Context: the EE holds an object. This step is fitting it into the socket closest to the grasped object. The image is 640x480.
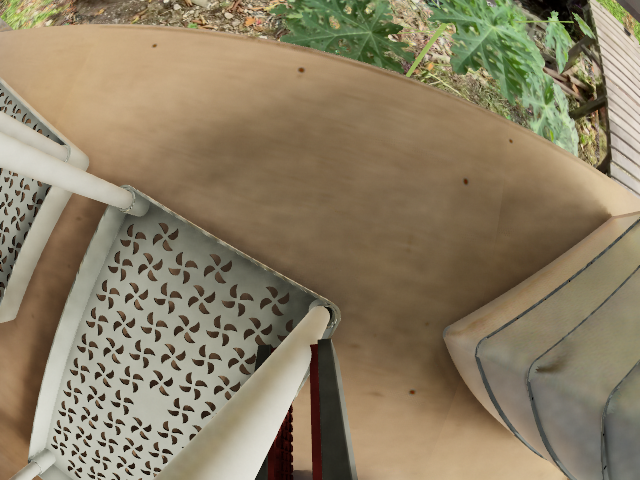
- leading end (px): [319, 316]
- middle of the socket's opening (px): [324, 316]
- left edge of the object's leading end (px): [308, 316]
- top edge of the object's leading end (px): [319, 305]
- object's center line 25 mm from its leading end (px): [313, 325]
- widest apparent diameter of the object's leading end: 21 px
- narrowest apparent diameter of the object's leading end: 21 px
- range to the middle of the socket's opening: 19.9 cm
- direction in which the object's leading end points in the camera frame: [0.11, 0.05, 0.99]
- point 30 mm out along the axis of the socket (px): [330, 326]
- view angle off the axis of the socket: 12°
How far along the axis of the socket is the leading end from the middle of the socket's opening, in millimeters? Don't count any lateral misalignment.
Can't tell exactly when looking along the axis: probably 0 to 21 mm. A side view would settle it.
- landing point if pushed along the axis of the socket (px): [317, 313]
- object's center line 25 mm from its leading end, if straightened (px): [323, 324]
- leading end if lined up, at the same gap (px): [326, 319]
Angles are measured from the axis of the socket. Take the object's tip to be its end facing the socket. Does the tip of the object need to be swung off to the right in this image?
No.
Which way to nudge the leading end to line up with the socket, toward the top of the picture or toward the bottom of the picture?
down
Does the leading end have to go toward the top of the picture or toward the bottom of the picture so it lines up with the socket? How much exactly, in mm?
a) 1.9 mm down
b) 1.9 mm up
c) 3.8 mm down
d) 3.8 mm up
a
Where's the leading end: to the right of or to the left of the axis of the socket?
left
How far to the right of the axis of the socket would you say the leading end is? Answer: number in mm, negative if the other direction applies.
-3.8
